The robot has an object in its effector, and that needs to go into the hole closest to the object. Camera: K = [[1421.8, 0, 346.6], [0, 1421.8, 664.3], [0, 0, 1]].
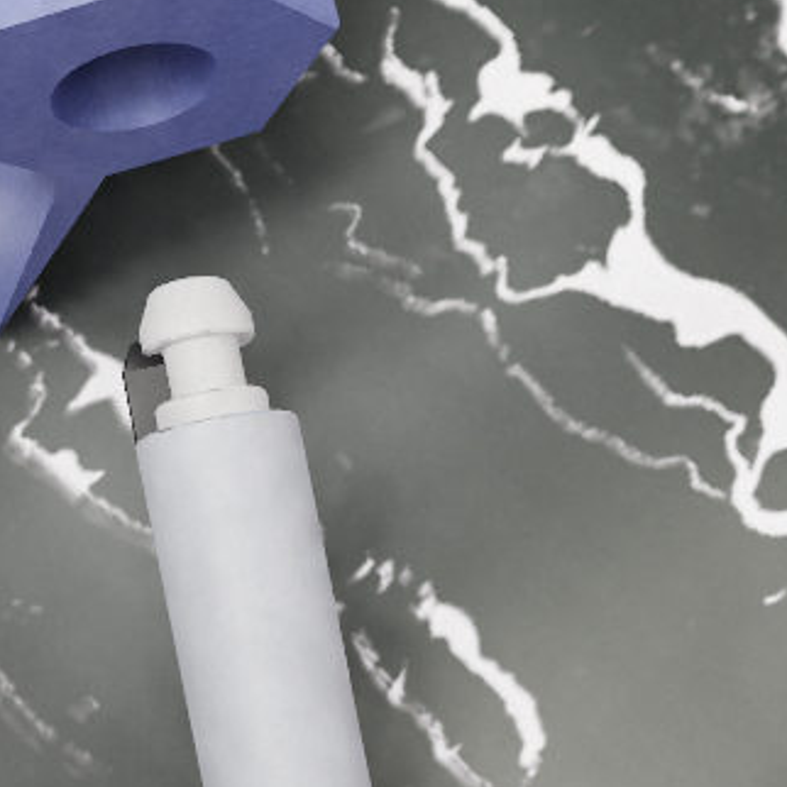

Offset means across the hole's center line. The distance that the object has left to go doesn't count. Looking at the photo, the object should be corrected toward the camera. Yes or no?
Yes
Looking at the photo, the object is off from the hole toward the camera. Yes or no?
No
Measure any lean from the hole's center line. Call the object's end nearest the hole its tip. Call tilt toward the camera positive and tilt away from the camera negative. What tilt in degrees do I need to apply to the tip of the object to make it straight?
-3°
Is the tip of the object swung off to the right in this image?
Yes.
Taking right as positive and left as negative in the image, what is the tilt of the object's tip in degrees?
3°
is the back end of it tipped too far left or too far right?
left
